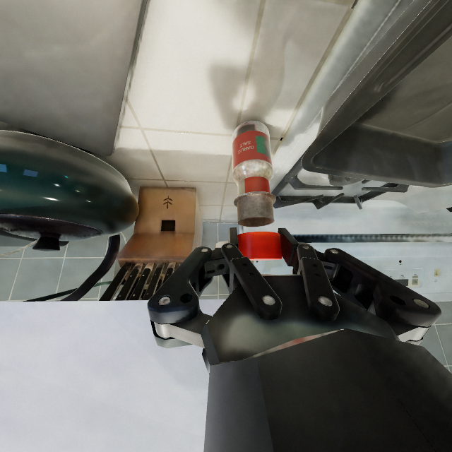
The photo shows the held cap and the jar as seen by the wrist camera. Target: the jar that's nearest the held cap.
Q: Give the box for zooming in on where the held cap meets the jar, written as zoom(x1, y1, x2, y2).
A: zoom(210, 190, 310, 290)
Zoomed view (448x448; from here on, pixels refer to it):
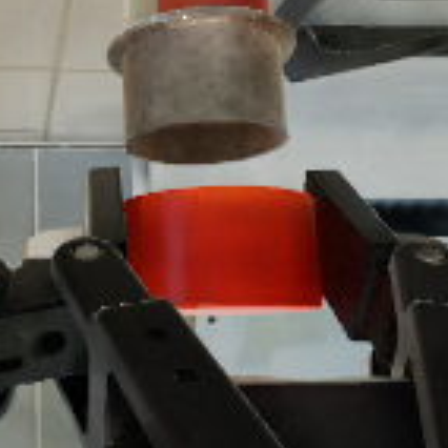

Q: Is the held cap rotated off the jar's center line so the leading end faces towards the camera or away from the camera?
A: Towards

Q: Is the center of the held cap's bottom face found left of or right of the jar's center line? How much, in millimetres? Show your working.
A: Leading end at (213, 204), jar at (205, 144)
Gap along the axis ≈ 15.0 mm
Pushed straight on, it lands at (208, 139)
Its miss has a component of 3.5 px right
Scale that way ≈ 4.4 px/mm
Offset = 3.5 / 4.4 = 0.8 mm
Answer: Right, 0.8 mm
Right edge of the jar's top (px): (289, 138)
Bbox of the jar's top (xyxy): [125, 118, 288, 165]
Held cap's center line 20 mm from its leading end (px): (218, 295)
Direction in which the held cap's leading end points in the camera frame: [-0.01, -0.97, 0.24]
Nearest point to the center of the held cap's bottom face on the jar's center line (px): (210, 207)
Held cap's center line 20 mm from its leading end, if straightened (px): (219, 294)
